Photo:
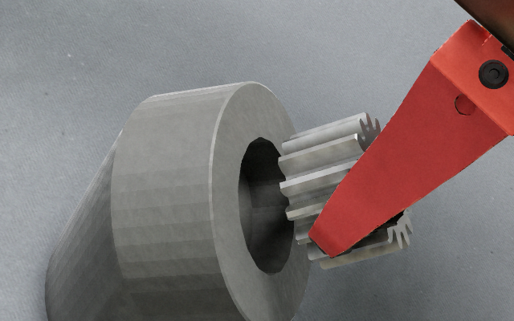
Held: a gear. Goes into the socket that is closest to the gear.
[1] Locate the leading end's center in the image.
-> (309, 202)
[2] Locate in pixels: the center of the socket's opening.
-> (267, 205)
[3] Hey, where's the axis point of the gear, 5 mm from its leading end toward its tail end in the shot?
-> (324, 197)
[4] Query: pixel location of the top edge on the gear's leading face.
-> (292, 135)
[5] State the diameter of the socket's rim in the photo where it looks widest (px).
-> 139
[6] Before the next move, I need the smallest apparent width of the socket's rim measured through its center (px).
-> 54
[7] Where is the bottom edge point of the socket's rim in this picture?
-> (274, 275)
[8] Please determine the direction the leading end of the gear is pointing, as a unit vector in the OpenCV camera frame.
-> [-0.87, 0.27, 0.40]
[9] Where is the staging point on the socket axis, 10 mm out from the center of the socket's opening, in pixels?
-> (297, 203)
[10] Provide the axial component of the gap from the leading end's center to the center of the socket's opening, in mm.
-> 14
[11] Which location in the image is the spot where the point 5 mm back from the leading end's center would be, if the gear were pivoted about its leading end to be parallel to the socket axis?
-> (324, 200)
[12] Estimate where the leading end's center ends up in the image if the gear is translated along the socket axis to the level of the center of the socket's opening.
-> (267, 206)
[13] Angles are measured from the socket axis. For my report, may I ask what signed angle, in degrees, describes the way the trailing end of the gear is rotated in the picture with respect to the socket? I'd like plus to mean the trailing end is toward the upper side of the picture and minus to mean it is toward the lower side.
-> +10°
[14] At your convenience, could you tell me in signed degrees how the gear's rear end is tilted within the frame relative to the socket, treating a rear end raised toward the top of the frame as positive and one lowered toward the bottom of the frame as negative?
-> +10°
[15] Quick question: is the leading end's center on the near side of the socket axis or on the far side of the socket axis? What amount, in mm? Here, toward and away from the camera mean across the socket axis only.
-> 0 mm
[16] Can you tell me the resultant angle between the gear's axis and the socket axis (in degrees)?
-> 10
